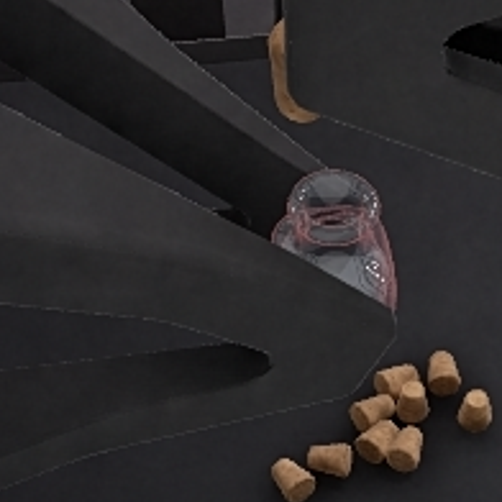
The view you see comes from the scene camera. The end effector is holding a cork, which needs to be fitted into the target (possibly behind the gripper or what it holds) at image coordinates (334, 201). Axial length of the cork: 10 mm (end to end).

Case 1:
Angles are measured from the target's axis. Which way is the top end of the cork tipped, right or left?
It's tipped right.

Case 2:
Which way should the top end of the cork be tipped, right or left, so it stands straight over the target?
It should be tipped left.

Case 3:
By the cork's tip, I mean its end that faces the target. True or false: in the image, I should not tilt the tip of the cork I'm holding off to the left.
True

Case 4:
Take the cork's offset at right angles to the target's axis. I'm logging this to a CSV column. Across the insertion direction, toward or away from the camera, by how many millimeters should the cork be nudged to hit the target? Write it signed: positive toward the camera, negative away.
2.1

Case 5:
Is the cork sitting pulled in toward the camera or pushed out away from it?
Pushed out away from the camera, 2.1 mm.

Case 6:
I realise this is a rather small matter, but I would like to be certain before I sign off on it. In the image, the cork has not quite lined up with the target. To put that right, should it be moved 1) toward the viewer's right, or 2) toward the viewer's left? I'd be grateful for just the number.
1

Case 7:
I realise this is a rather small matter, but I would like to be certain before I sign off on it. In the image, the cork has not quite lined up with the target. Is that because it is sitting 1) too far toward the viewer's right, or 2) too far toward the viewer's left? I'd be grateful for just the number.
2

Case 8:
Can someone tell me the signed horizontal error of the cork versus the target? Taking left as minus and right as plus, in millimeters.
-3.3 mm
